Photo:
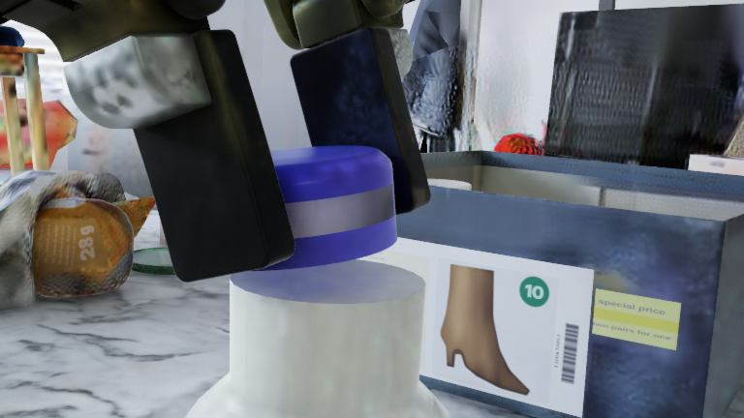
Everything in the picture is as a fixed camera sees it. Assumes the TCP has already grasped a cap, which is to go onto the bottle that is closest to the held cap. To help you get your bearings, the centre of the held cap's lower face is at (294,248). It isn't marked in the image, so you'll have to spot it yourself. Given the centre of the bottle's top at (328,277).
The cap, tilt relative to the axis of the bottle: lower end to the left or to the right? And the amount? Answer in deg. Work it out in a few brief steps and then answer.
Lower end at (294,248)
10 mm back along its center line: (289,195)
If it were straight, that would be at (297,195)
The difference has a component of 7.5 px to the left
At about 5.39 px/mm, that's 7.5 / 5.39 = 1.4 mm
Its top leans asin(1.4 / 10) = 8° that way, so its lower end points to the right
Answer: Right, 8°
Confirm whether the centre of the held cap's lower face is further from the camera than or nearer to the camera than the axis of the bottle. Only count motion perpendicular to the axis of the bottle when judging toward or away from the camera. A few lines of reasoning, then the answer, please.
Lower end at (294,248), bottle at (328,277)
Gap along the axis ≈ 4.5 mm
Pushed straight on, it lands at (293,271)
Its miss has a component of 5.1 px further from the camera
Scale that way ≈ 1.24 px/mm
Offset = 5.1 / 1.24 = 4.1 mm
Answer: Further
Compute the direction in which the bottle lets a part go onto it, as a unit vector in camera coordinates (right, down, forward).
[-0.05, 0.99, 0.15]
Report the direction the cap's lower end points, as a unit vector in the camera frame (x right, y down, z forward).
[0.09, 0.98, 0.16]
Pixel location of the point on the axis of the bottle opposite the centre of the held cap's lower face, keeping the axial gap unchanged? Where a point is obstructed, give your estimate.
(330,254)
